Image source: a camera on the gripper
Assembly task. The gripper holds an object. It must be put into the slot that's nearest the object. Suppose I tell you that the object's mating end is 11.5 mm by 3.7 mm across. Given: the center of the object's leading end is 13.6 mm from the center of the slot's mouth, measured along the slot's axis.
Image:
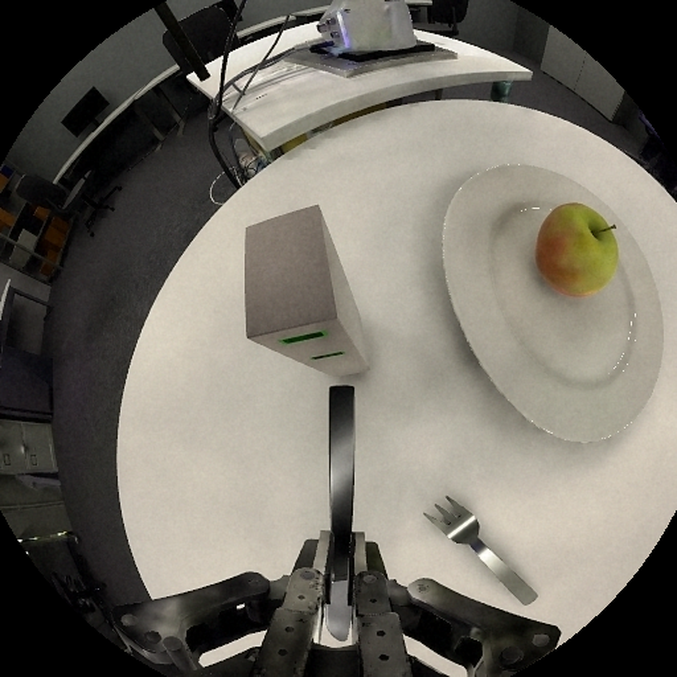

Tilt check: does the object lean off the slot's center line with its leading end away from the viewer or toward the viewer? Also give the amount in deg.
12 degrees toward

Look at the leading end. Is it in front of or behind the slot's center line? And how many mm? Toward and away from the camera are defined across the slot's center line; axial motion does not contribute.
Can't tell exactly from this view: probably between 3.0 mm in front and 9.0 mm behind. I'd look again from closer, or from another side.

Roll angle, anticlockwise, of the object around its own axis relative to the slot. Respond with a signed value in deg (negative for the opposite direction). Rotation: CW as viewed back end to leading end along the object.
-21

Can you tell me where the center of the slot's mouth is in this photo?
[327, 355]

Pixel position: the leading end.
[341, 385]

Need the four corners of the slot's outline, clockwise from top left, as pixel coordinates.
[312, 357], [340, 351], [342, 354], [315, 359]

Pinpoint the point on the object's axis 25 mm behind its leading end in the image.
[341, 440]

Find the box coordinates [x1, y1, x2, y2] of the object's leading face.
[328, 384, 355, 386]

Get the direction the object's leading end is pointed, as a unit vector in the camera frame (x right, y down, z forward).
[0.01, -1.00, 0.06]

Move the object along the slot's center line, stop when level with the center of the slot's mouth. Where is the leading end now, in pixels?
[336, 355]
